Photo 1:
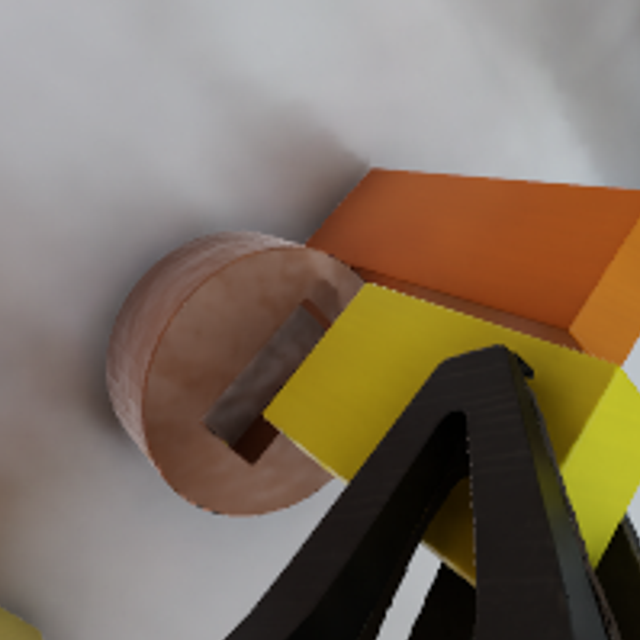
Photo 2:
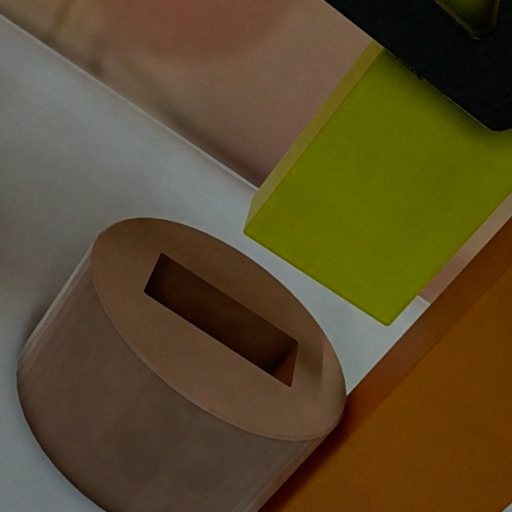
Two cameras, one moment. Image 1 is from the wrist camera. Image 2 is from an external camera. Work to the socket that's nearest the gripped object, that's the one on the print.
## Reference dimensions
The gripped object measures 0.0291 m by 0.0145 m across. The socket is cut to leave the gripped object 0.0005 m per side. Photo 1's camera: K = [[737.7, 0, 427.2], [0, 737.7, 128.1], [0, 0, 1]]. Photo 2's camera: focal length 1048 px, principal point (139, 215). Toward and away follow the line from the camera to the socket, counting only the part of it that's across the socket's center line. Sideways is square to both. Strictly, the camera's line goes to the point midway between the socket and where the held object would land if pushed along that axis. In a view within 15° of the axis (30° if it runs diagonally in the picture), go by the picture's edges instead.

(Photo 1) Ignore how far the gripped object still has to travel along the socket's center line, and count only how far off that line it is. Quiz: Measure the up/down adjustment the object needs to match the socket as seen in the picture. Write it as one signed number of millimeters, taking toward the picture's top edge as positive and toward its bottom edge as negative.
-7 mm
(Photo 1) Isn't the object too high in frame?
Yes
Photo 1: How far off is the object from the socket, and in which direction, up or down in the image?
7 mm up
